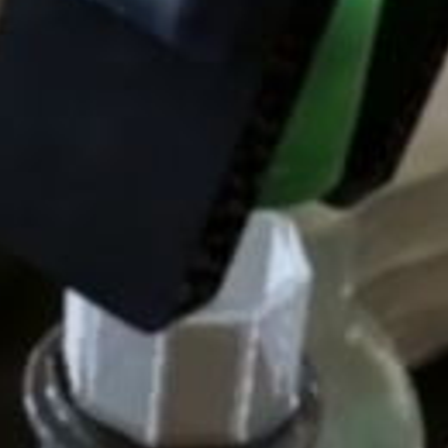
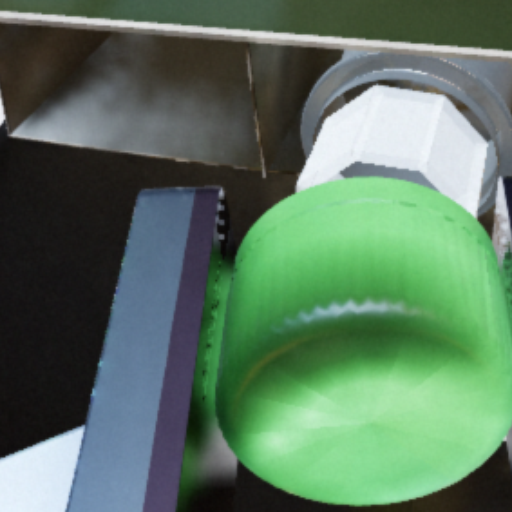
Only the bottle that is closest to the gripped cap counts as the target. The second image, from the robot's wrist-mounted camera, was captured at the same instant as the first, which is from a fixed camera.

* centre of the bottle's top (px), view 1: (189, 251)
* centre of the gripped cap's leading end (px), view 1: (186, 141)
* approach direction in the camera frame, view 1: [-0.04, 0.75, 0.66]
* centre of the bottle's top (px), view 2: (383, 228)
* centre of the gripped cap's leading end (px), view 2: (367, 282)
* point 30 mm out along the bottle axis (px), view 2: (311, 460)
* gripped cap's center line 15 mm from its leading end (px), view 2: (369, 403)
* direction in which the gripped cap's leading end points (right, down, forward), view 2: [-0.09, -0.58, 0.81]
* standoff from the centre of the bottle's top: 10.2 mm
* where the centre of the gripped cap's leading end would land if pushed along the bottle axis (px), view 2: (388, 217)
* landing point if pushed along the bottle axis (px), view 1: (176, 241)
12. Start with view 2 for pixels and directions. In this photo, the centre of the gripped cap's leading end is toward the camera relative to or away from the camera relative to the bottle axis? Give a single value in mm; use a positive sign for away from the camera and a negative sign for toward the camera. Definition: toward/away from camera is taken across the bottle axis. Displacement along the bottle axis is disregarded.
-1.6
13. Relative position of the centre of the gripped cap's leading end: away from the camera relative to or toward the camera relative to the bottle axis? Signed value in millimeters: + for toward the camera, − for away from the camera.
1.6
